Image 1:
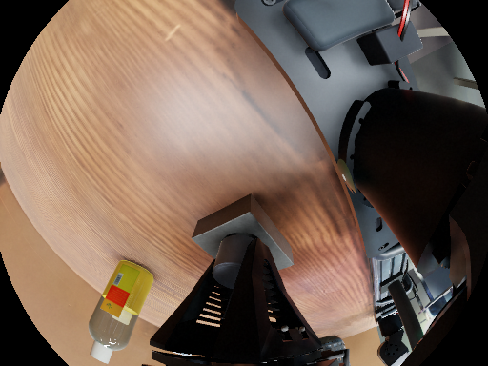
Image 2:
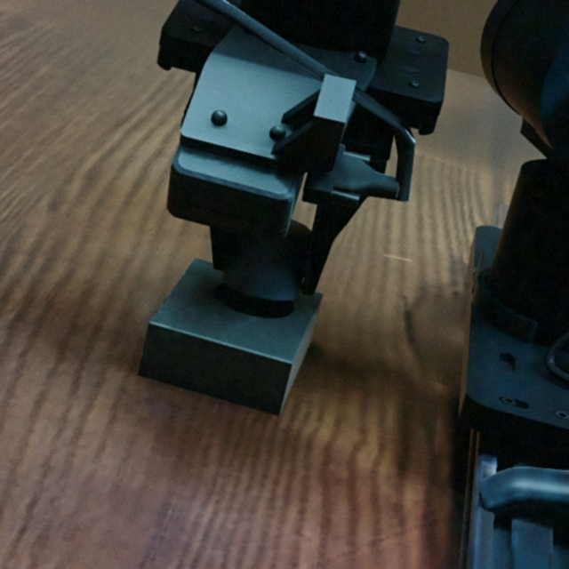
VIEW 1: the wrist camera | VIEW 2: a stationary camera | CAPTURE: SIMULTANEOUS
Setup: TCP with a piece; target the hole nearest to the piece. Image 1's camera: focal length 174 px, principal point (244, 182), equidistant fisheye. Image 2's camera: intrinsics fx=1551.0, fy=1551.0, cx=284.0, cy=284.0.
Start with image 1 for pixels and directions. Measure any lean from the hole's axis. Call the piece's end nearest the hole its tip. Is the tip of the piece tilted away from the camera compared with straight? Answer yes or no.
yes
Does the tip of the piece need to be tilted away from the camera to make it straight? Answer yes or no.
no
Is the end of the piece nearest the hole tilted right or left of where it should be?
right
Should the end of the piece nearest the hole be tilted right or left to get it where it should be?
left
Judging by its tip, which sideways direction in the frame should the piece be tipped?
Left
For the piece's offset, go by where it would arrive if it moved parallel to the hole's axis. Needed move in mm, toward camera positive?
-2 mm
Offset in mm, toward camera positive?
2 mm
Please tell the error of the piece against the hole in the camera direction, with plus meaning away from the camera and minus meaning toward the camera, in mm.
-2 mm
